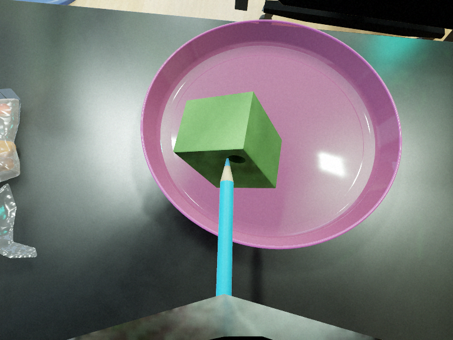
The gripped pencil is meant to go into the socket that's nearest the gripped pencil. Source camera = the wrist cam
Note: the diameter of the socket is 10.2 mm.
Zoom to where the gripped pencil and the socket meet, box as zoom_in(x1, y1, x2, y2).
zoom_in(170, 140, 270, 240)
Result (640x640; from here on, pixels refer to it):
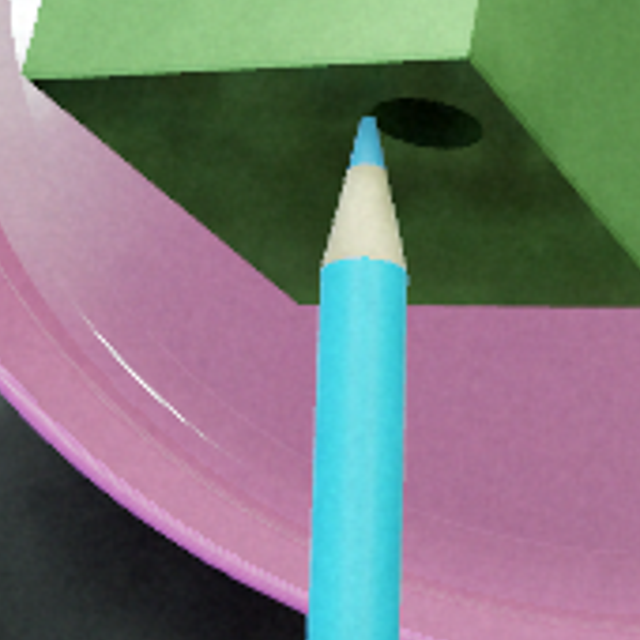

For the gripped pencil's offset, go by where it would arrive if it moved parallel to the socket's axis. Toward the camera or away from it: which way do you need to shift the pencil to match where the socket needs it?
Away

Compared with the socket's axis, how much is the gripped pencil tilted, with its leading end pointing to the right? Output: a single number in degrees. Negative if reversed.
-9

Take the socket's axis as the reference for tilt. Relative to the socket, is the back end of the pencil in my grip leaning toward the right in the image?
Yes

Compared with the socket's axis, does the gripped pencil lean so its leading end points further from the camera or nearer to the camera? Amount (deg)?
1° further
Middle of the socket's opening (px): [426, 124]
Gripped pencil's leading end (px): [368, 116]
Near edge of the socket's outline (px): [432, 100]
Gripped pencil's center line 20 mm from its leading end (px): [362, 336]
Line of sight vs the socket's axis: 66°
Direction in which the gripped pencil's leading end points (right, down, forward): [0.03, -0.92, 0.40]
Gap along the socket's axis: 0.0021 m
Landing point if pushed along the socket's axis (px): [372, 94]
